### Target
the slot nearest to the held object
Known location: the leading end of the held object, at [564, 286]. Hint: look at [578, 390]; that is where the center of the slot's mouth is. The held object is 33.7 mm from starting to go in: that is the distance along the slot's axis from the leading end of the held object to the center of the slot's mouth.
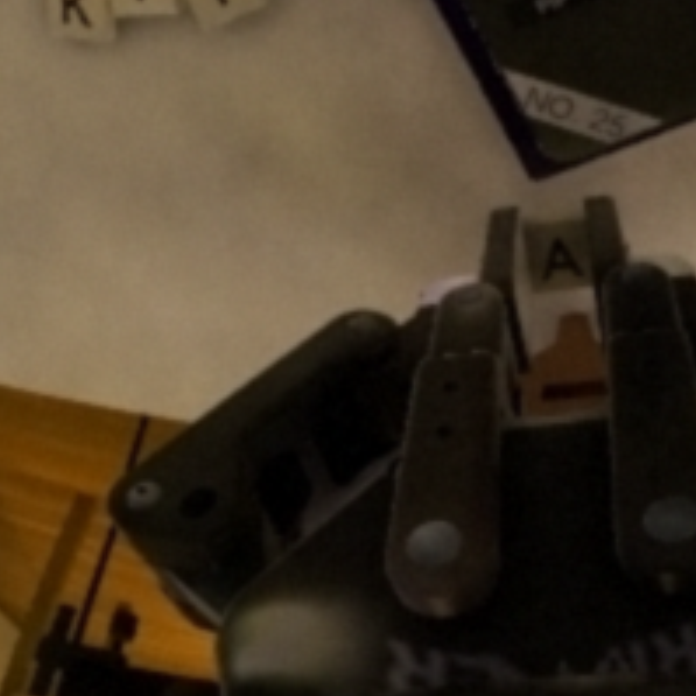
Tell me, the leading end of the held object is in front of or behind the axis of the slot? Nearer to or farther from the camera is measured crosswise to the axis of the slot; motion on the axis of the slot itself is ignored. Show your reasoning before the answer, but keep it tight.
Leading end at [564, 286], slot at [578, 390]
Gap along the axis ≈ 33.7 mm
Pushed straight in, it lands at [576, 378]
Its miss has a component of 12.0 px away from the viewer
Scale that way ≈ 2.73 px/mm
Offset = 12.0 / 2.73 = 4.4 mm
So: Behind
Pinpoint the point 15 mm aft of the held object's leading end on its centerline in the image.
[556, 233]
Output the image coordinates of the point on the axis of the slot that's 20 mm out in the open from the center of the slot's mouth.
[571, 338]
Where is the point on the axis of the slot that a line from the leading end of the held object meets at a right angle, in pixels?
[565, 298]
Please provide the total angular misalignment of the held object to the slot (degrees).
7°
